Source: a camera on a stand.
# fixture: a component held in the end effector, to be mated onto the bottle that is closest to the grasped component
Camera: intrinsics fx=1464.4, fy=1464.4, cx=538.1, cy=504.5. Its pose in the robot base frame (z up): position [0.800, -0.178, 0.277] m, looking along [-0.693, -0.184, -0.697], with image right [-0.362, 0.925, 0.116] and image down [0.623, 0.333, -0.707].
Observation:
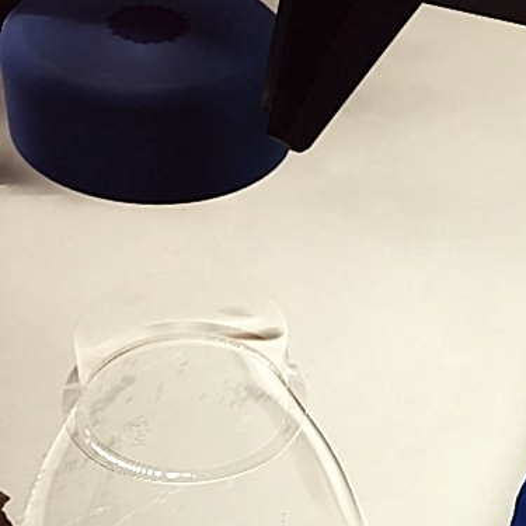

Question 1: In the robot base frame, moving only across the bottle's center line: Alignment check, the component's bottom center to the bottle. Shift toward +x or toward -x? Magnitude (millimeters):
1.6 mm -x

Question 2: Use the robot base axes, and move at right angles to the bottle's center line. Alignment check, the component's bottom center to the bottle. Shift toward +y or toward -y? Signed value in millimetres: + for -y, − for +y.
-0.8

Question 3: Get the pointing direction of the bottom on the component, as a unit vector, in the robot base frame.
[0.00, -0.02, -1.00]

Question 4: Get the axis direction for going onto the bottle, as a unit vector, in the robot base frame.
[0.00, 0.00, -1.00]

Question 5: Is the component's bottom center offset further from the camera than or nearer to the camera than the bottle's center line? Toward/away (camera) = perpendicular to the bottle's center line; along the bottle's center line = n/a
Nearer

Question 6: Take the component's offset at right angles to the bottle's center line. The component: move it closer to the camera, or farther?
Farther

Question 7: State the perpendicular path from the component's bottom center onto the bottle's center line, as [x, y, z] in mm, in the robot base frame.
[-1.6, 0.8, 0.0]

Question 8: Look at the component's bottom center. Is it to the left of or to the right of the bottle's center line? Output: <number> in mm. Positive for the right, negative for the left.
-1.5

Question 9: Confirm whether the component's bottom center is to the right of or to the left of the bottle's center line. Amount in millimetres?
1.5 mm left

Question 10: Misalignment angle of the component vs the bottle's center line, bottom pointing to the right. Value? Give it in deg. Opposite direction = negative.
-1

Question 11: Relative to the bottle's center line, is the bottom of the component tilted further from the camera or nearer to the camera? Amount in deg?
1° further
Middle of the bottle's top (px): [186, 394]
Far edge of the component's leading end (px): [150, 59]
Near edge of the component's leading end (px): [160, 208]
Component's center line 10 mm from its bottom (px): [150, 49]
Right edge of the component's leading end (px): [293, 129]
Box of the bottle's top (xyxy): [61, 320, 307, 477]
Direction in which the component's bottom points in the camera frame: [-0.13, 0.70, 0.70]
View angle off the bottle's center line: 49°
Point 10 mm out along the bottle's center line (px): [182, 336]
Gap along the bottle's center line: 41.0 mm
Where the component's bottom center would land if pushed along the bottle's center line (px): [175, 399]
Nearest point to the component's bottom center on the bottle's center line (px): [168, 124]
